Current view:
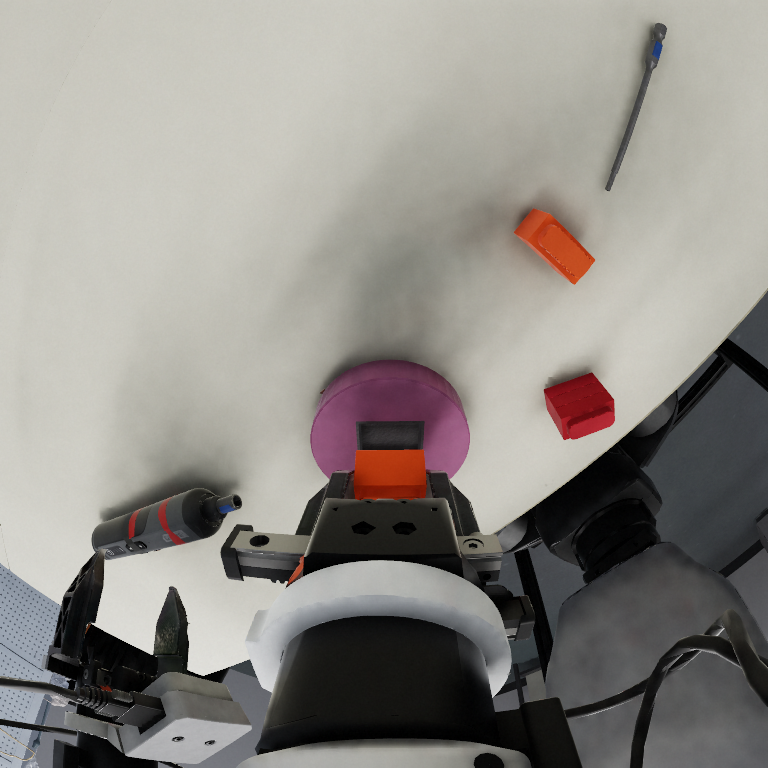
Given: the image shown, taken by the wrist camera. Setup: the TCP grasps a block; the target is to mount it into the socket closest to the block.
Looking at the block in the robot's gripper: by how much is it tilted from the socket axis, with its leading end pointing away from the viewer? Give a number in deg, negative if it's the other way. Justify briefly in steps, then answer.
If it were straight, the block would be seen about 44° from end-on
It's seen about 53° from end-on
Its rear end leans 53 - 44 = 9° away from the viewer, so its leading end points toward the viewer
Answer: -9
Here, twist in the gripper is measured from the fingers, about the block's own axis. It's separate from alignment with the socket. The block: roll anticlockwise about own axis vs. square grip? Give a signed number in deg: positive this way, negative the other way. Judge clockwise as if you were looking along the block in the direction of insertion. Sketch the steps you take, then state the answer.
Across its leading end, its midline runs from [358, 470] to [422, 470]
Square in the fingers, that would run from [358, 470] to [422, 469]
So it's rolled about 1° clockwise
Answer: -1
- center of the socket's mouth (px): [390, 447]
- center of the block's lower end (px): [390, 470]
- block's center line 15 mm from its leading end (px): [390, 495]
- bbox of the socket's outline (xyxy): [358, 423, 421, 469]
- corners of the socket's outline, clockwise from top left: [358, 423], [421, 423], [419, 469], [361, 469]
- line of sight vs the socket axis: 40 degrees
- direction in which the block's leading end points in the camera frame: [0.01, -0.64, 0.77]
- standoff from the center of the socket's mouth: 20.1 mm
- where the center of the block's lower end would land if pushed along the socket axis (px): [389, 444]
